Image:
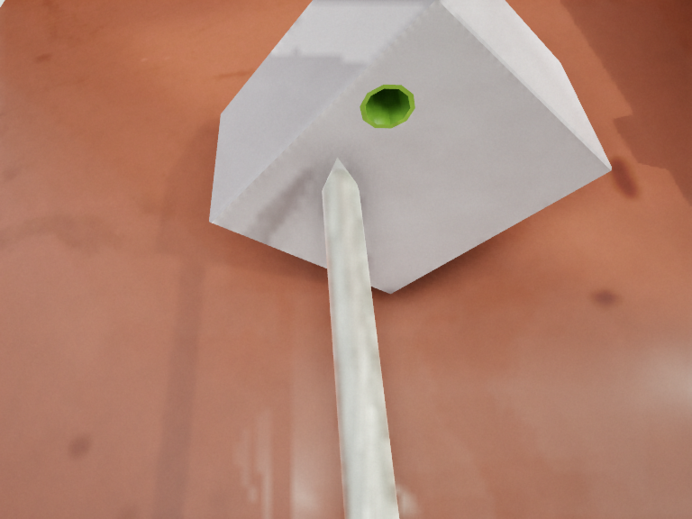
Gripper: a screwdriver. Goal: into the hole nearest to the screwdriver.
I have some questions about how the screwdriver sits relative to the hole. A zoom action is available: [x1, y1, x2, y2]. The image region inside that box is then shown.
[190, 30, 460, 300]
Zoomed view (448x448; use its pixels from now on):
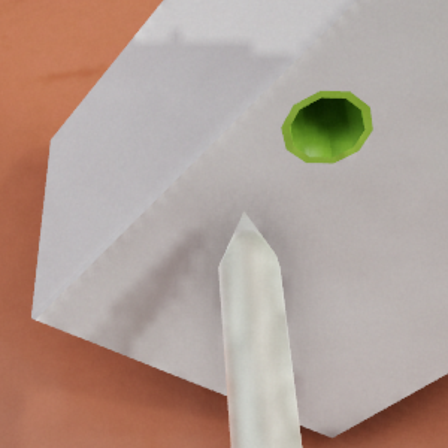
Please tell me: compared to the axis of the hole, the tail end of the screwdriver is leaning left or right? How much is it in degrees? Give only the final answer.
right, 1°
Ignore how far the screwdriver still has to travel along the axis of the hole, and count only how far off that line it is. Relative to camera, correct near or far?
Near
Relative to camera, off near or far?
Far
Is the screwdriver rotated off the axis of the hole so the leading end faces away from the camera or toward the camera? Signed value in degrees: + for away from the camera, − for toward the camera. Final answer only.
0
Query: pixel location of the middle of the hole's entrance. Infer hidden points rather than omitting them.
(327, 128)
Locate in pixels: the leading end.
(244, 210)
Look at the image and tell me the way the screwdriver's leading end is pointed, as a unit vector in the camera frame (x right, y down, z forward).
[-0.08, -0.84, 0.54]
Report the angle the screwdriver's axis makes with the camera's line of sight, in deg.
46°
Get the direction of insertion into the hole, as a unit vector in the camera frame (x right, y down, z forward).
[-0.07, -0.84, 0.54]
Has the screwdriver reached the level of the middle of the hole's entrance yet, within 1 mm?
no
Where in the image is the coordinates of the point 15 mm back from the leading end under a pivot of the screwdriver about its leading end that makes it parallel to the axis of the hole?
(255, 363)
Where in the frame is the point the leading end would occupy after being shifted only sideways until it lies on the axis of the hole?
(333, 165)
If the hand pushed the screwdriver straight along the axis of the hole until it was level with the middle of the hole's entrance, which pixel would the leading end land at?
(241, 174)
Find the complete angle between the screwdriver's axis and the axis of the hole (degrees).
1°
